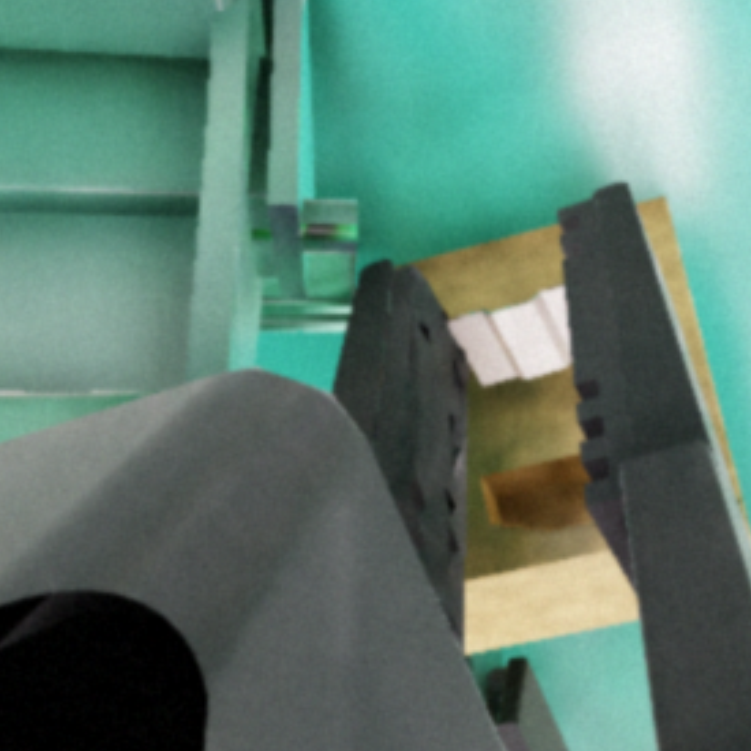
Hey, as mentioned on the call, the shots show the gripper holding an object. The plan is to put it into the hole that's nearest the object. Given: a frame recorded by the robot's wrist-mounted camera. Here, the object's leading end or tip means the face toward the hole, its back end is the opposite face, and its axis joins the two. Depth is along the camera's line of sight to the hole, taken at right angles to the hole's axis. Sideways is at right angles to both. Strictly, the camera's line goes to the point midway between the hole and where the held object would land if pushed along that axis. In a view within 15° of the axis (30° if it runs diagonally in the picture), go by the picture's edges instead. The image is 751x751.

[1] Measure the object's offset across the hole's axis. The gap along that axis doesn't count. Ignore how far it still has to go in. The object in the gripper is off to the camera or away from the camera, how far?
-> Away from the camera, 9 mm.
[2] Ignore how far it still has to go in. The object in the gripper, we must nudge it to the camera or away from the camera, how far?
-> To the camera, 9 mm.
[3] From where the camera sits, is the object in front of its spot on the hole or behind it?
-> behind
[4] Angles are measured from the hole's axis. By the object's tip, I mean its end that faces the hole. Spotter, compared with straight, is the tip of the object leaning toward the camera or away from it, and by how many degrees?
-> Toward the camera, 13.6°
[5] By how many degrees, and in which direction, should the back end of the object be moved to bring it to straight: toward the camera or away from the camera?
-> 13.6°, toward the camera
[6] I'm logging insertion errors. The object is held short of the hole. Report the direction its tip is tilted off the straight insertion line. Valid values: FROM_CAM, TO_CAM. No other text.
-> TO_CAM
